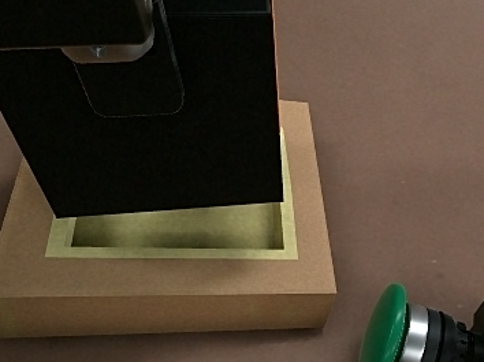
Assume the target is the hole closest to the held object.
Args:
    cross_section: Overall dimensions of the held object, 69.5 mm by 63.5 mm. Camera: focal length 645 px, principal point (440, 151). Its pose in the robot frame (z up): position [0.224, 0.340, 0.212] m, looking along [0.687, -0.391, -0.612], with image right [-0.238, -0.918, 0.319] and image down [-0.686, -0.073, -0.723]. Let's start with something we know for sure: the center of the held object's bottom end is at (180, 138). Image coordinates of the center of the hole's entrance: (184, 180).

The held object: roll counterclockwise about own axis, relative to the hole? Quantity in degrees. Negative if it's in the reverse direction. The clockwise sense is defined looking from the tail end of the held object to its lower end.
-1.0

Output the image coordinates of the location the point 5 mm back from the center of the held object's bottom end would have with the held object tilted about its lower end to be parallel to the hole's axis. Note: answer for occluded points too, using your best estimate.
(181, 128)

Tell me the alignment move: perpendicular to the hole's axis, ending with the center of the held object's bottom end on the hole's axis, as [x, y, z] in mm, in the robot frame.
[1.9, -2.9, 0.0]

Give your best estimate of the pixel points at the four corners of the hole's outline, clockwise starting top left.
(90, 116), (274, 131), (285, 249), (62, 246)

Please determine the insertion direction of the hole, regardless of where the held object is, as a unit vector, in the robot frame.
[0.00, 0.00, -1.00]

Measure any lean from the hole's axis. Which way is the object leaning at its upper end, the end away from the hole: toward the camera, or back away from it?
Toward the camera

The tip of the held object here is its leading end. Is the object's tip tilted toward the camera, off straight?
No.

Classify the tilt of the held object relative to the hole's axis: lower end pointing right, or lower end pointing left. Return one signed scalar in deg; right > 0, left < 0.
11.7

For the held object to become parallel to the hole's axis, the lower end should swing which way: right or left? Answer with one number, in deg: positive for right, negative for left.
-11.7

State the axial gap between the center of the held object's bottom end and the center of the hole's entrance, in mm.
23.2

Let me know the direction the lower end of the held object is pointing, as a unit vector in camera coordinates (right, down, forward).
[-0.15, 0.65, 0.75]

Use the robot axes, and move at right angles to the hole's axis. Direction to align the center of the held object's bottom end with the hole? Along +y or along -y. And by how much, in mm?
2.9 mm -y

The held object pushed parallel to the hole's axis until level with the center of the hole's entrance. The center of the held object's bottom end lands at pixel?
(175, 183)

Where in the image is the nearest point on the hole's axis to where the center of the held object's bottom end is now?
(189, 135)

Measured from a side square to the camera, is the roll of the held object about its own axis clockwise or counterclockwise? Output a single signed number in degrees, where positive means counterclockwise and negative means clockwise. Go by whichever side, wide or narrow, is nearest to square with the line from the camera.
-12.0

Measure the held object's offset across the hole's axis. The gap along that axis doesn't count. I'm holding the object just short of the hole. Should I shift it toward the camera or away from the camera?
I should shift it away from the camera.

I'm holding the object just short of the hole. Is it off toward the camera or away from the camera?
It's off toward the camera.
